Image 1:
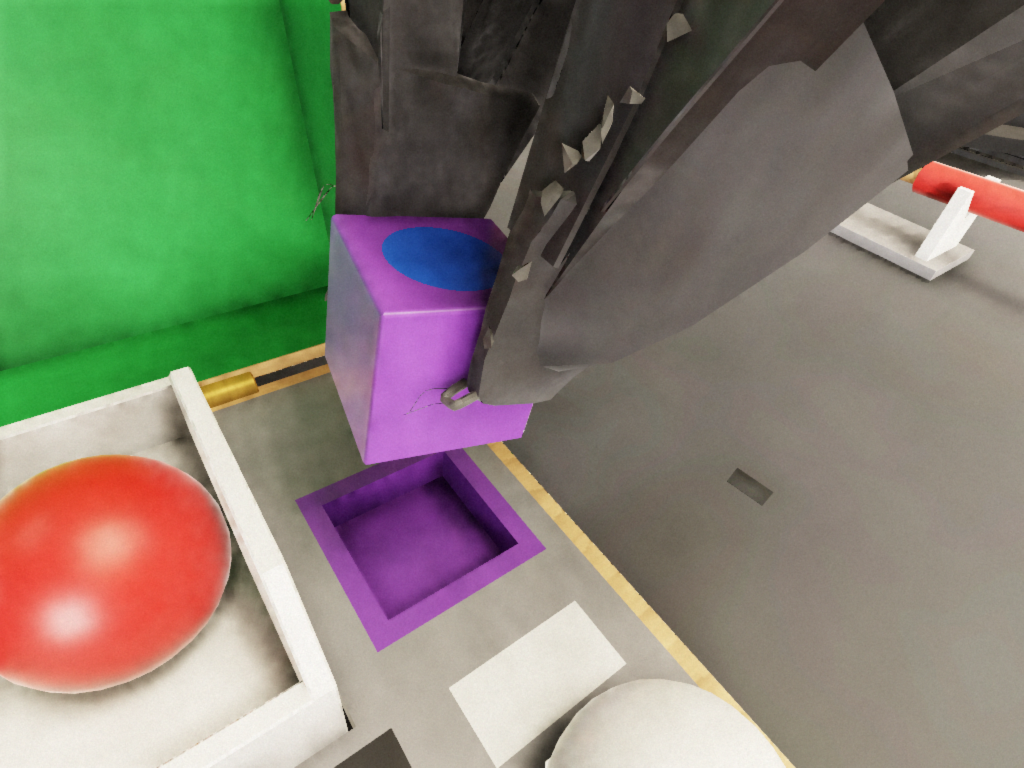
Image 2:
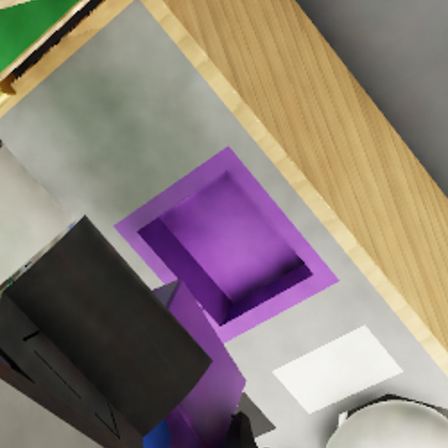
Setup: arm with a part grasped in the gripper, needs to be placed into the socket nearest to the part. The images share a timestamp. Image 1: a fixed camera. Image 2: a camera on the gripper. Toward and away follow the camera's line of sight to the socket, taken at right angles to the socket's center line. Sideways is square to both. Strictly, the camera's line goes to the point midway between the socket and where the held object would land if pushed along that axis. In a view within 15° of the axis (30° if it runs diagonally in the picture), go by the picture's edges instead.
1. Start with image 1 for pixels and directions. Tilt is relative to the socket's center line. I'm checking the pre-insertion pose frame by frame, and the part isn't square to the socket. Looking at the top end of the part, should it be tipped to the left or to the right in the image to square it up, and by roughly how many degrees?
To the left, about 8°
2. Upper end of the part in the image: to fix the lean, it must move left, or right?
left
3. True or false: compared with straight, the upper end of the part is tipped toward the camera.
False
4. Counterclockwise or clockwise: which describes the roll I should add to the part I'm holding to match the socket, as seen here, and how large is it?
Counterclockwise, 10°.
